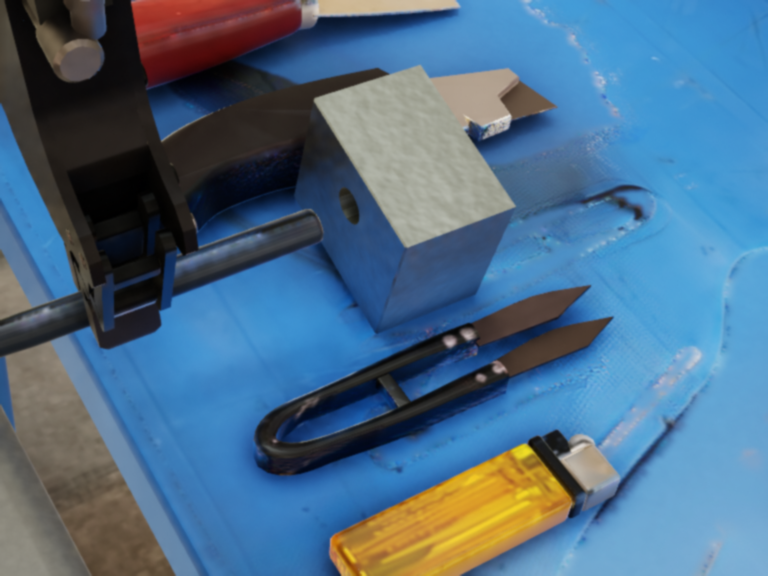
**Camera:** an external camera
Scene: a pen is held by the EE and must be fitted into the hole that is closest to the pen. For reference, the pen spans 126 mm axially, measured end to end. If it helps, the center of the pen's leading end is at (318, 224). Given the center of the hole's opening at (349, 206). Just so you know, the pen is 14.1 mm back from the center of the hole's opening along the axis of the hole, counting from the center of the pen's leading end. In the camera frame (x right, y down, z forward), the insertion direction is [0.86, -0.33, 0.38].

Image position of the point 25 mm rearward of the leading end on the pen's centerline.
(238, 253)
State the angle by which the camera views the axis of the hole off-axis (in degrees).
68°
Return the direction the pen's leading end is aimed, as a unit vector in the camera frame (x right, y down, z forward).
[0.90, -0.34, 0.26]
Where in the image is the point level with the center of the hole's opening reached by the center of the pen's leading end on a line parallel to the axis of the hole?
(360, 209)
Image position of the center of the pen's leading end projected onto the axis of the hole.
(307, 221)
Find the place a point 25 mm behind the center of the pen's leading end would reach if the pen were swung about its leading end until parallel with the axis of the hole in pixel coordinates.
(240, 252)
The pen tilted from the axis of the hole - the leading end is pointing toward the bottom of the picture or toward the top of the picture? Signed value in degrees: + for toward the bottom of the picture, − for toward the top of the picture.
0
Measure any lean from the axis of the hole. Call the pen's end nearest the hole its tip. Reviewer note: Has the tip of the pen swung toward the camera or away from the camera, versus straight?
The tip has swung 7° toward the camera.
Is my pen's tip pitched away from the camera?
No.
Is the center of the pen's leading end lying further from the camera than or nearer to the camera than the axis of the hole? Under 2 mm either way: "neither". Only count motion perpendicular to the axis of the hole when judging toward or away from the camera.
Nearer
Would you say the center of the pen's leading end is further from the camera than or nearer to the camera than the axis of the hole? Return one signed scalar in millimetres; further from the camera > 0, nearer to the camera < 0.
-7.5
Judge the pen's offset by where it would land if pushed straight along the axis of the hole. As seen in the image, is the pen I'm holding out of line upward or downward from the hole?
downward
